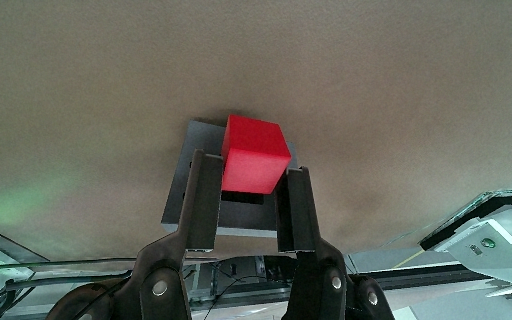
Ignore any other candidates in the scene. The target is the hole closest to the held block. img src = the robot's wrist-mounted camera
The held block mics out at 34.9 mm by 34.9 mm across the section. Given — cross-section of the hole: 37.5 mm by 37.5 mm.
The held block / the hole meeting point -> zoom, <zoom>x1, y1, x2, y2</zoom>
<zoom>190, 120, 310, 240</zoom>
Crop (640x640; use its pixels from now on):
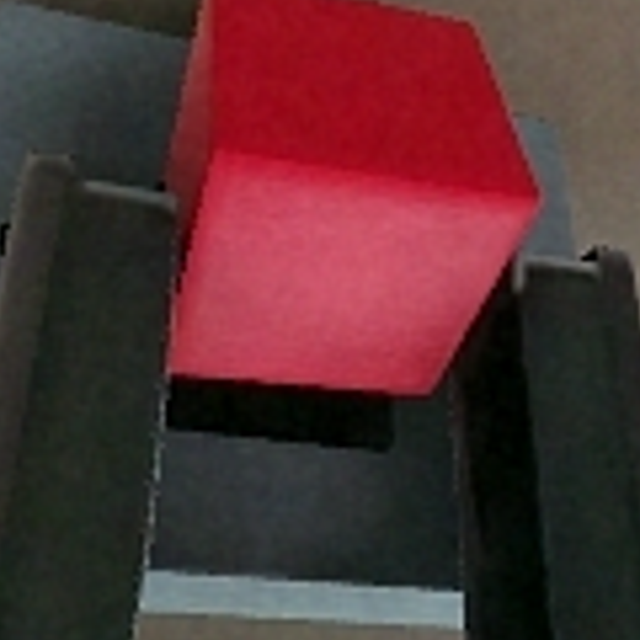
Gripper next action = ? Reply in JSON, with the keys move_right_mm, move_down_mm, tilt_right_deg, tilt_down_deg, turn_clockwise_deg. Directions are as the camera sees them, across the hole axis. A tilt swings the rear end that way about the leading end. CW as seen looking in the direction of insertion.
{"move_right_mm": 0.1, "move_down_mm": -0.4, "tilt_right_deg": 1, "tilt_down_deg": 17, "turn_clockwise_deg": 2}
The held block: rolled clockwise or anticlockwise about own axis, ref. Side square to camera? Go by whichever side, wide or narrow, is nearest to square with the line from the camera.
anticlockwise
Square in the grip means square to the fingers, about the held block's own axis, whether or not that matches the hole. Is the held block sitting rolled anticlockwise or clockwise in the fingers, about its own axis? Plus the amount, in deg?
anticlockwise, 2°
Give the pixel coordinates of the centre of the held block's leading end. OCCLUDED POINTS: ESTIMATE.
(289, 283)
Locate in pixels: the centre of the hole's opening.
(270, 311)
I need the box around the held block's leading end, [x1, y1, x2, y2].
[153, 179, 432, 400]
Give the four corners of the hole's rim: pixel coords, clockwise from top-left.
(155, 179), (389, 221), (392, 453), (120, 423)
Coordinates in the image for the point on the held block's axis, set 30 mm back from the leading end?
(353, 107)
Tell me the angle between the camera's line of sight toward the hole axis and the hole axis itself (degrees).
27°
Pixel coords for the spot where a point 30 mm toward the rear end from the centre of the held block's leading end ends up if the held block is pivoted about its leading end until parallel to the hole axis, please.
(363, 166)
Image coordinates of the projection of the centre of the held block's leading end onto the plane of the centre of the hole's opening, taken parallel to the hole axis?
(269, 314)
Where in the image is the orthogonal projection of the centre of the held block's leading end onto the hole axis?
(290, 280)
